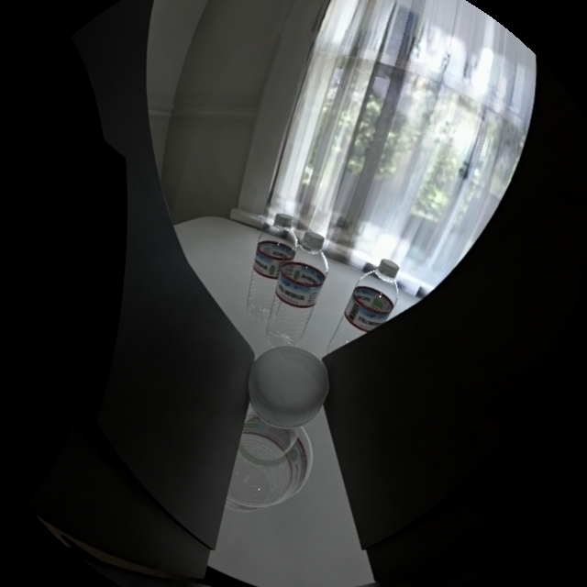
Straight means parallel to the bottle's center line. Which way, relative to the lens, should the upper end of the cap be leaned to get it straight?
Away from the lens
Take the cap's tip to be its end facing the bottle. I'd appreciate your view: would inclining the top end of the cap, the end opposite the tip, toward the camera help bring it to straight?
No
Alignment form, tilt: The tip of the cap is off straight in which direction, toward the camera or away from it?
The tip is off straight by 9° away from the camera.
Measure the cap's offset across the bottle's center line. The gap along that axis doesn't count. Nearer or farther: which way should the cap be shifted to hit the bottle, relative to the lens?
Nearer
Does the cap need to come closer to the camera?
Yes.
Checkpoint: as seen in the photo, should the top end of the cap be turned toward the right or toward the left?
right
